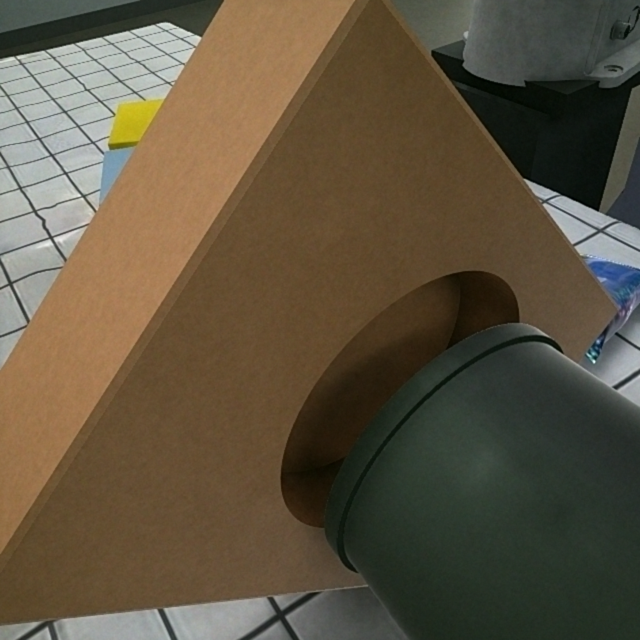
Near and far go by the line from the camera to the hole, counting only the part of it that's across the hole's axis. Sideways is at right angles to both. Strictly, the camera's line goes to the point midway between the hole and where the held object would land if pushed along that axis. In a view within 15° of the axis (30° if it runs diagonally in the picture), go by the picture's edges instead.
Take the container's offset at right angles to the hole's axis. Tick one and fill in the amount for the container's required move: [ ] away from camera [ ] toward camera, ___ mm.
Toward camera, 12.1 mm
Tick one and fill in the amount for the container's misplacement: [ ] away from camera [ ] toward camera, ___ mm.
Away from camera, 12.1 mm
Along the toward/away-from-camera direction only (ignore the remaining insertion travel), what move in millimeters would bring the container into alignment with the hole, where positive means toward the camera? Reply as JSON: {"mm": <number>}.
{"mm": 12.1}
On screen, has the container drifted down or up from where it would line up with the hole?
Down
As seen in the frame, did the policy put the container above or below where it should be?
Below
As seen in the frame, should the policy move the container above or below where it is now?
Above
